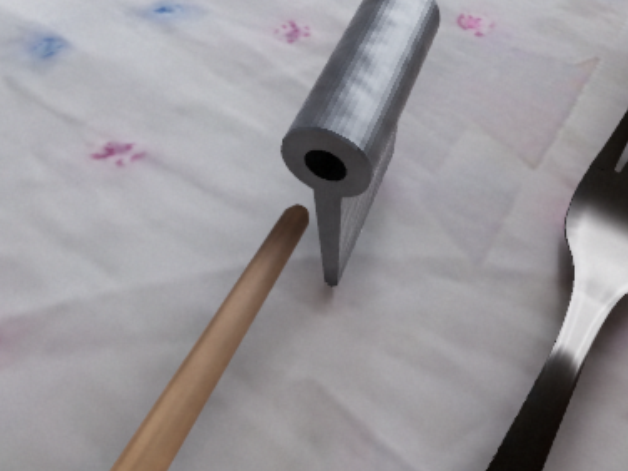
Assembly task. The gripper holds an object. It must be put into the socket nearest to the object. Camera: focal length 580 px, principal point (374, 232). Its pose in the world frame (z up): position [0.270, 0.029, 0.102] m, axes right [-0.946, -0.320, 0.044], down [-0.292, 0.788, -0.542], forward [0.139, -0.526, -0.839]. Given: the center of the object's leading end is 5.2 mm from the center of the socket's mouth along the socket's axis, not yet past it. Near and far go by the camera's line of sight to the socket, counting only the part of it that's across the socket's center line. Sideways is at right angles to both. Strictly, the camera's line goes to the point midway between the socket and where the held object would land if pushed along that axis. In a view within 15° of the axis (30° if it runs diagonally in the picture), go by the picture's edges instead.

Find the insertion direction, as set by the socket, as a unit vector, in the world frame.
[0.00, -1.00, 0.00]
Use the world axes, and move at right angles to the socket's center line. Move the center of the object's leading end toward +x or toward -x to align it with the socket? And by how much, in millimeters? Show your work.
Move to the right ≈ 0.3 mm, along [-0.95, 0.00, -0.31]
Move away from the viewer ≈ -4.9 mm, along [0.31, 0.00, -0.95]
x: 0.3 × -0.95 + -4.9 × 0.31 = -1.8 mm
So: 1.8 mm -x
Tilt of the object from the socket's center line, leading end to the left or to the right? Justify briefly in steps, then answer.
Leading end at (301, 209)
30 mm back along its center line: (181, 402)
If it were straight, that would be at (200, 411)
The difference has a component of 20.3 px to the left
At about 8.82 px/mm, that's 20.3 / 8.82 = 2.3 mm
Its rear end leans asin(2.3 / 30) = 4° that way, so its leading end points to the right
So: right
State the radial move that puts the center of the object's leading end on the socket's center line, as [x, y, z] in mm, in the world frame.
[-1.8, 0.0, 4.6]
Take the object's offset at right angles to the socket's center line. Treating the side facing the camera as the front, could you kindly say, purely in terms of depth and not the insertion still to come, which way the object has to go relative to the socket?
Toward the front
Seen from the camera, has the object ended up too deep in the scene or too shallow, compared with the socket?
Too deep
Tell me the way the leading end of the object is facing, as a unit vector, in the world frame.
[-0.08, -1.00, 0.00]
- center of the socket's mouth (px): (325, 165)
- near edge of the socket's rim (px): (331, 153)
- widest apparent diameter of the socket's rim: 46 px
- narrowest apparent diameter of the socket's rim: 26 px
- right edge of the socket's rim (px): (346, 176)
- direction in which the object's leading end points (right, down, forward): [0.39, -0.76, 0.52]
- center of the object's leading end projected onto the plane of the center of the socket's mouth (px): (314, 182)
